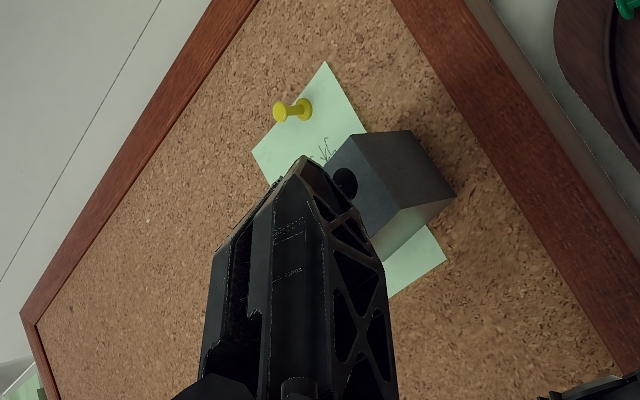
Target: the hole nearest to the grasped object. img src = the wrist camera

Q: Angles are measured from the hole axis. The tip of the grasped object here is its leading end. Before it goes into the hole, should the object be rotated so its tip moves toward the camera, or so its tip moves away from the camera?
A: It should be rotated so its tip moves toward the camera.

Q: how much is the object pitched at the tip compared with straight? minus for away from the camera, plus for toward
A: -9°

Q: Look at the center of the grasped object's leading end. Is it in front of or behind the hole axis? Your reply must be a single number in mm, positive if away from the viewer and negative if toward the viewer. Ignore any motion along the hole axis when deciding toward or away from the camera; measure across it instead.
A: 0
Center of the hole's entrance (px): (344, 184)
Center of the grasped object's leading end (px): (341, 185)
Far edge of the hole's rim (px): (332, 186)
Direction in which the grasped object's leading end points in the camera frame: [0.57, -0.15, 0.81]
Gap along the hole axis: 1 mm
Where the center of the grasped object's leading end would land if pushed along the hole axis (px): (344, 185)
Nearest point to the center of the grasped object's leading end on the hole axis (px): (342, 185)
